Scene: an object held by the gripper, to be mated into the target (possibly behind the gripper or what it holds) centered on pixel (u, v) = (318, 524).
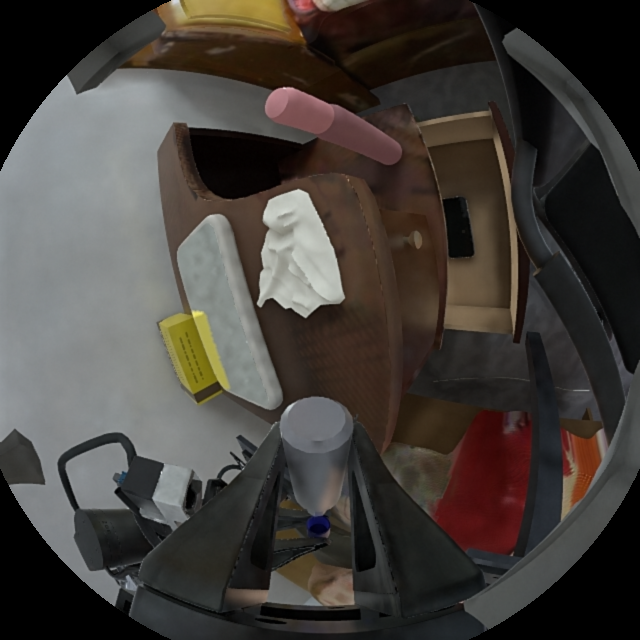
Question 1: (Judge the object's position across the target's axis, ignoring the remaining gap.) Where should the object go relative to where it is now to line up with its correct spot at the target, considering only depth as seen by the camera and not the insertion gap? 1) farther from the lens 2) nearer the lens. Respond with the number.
2
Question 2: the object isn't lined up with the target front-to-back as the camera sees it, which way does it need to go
forward, toward the camera
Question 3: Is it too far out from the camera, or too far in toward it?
Too far out from the camera, 4.4 mm.
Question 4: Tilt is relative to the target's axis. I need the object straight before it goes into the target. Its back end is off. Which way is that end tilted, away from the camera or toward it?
Toward the camera.
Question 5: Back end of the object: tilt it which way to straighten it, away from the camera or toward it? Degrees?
Away from the camera, 4.9°
